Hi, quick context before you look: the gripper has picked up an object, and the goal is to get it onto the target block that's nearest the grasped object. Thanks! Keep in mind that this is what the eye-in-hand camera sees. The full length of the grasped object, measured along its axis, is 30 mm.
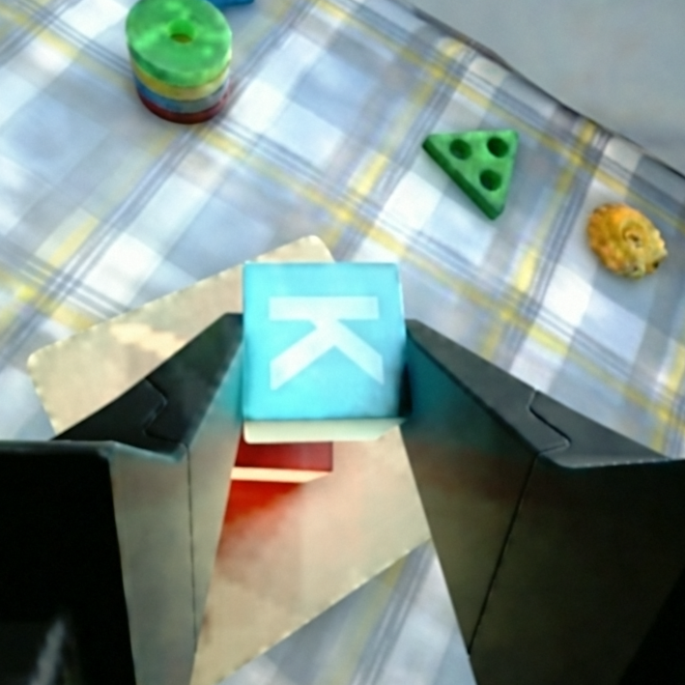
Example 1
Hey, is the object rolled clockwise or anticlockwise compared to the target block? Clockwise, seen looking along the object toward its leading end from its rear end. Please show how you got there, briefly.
Across its leading end, its midline runs from [244, 377] to [372, 375]
Matched to the target block, that would run from [245, 373] to [372, 378]
So it's rolled about 3° anticlockwise
Final answer: anticlockwise
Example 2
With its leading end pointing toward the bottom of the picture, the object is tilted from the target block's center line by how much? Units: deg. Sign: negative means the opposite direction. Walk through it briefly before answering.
Leading end at [309, 376]
30 mm back along its center line: [325, 337]
If it were straight, that would be at [350, 334]
The difference has a component of 4.0 px toward the bottom of the picture
At about 5.36 px/mm, that's 4.0 / 5.36 = 0.7 mm
Its rear end leans asin(0.7 / 30) = 1° that way, so its leading end points toward the top of the picture
Final answer: -1
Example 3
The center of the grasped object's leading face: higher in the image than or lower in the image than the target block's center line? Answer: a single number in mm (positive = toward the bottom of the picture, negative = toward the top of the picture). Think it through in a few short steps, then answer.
Leading end at [309, 376], target block at [281, 413]
Gap along the axis ≈ 27.2 mm
Pushed straight on, it lands at [284, 401]
Its miss has a component of 12.6 px toward the top of the picture
Scale that way ≈ 3.7 px/mm
Offset = 12.6 / 3.7 = 3.4 mm
Final answer: -3.4
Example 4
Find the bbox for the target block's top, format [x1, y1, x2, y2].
[222, 356, 335, 473]
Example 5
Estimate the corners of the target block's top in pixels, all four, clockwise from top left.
[228, 356], [334, 364], [335, 473], [222, 468]
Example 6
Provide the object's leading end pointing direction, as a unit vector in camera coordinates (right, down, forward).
[-0.06, 0.31, 0.95]
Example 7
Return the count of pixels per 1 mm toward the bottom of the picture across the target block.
3.7
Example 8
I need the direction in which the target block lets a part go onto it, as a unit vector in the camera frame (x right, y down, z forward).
[-0.21, 0.32, 0.92]
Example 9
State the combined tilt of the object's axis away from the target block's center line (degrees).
9
